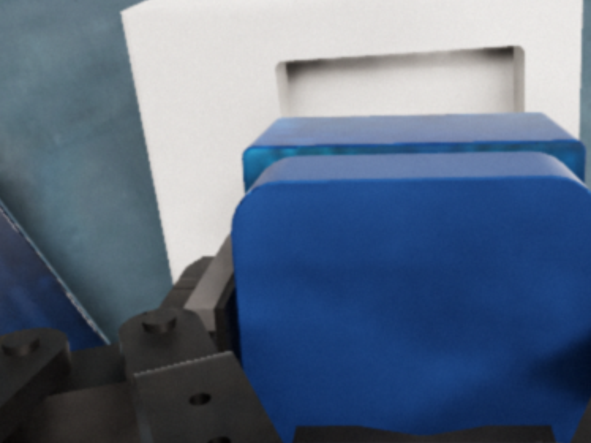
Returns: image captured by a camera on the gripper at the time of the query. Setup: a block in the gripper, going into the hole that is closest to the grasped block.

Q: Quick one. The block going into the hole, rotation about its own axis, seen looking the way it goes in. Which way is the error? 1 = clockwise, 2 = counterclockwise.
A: 1
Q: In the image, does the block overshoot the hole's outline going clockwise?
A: Yes.
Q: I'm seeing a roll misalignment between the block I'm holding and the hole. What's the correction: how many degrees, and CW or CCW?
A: 2° CCW
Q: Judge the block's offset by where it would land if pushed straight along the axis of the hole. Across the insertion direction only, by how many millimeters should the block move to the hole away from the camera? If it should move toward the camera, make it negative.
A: -8.6 mm
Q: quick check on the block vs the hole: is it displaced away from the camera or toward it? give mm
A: away from the camera, 8.6 mm
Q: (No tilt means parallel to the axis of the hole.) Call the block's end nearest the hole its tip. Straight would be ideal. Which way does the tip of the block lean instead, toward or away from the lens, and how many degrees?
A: Away from the lens, 7°
